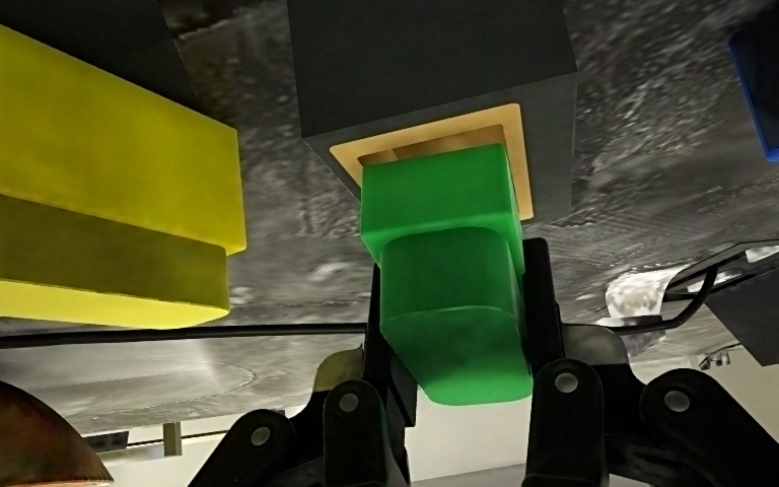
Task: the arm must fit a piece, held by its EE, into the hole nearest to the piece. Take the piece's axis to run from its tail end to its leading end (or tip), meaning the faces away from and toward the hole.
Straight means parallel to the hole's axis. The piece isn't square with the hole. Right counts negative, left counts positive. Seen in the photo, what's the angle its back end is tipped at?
5.6°

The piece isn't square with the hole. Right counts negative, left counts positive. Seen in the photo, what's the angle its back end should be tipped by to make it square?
-5.6°

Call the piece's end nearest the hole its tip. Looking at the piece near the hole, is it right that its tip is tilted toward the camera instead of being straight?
No

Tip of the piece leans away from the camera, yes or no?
Yes

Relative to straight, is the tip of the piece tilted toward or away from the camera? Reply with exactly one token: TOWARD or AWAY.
AWAY
